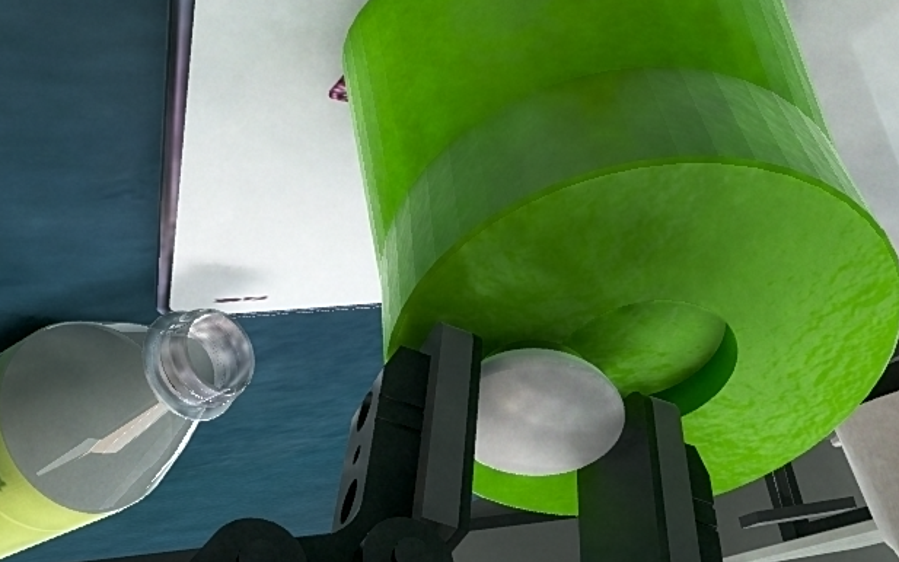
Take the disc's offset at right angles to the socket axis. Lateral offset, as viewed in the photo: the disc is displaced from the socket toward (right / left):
Left
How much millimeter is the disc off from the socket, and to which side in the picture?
17.9 mm to the left
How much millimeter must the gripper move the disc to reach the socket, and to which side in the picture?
17.9 mm to the right
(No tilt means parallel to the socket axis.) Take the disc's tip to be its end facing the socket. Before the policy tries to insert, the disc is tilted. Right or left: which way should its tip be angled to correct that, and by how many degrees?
Left, 8 degrees
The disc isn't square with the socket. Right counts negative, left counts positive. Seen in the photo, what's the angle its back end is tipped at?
8°
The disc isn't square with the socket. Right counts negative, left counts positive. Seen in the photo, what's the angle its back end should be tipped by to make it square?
-8°
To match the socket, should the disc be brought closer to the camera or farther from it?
Farther
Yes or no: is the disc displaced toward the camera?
Yes
